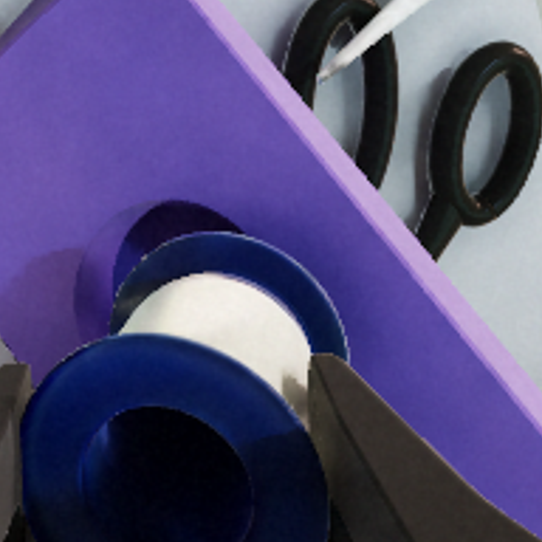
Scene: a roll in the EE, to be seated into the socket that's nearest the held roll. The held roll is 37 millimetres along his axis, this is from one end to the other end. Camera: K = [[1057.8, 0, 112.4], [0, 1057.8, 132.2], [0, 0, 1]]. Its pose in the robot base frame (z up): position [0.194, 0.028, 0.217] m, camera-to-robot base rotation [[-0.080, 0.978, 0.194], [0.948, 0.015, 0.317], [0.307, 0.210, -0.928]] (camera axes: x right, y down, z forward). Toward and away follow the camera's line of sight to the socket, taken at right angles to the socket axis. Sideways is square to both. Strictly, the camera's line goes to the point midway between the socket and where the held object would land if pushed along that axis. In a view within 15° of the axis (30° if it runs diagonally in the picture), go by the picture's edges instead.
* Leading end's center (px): (226, 350)
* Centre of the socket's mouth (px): (174, 310)
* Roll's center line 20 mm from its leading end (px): (195, 415)
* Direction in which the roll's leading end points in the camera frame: [0.27, -0.16, 0.95]
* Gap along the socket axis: 12.6 mm
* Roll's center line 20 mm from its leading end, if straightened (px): (178, 383)
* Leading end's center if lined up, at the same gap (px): (144, 324)
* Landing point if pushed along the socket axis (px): (250, 334)

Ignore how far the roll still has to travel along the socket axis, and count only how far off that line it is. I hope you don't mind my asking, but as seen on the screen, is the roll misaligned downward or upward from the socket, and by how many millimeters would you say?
Downward, 7.9 mm

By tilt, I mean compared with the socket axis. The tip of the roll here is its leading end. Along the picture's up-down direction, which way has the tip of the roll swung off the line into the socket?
Upward

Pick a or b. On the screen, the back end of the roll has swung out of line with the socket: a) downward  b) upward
a

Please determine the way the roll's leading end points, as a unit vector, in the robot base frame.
[0.01, 0.56, -0.83]

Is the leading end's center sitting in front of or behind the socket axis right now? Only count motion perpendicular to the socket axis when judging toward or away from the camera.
In front

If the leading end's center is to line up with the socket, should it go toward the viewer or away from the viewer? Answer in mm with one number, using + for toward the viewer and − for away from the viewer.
-8.2

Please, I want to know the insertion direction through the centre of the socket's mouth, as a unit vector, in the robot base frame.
[0.16, 0.64, -0.75]
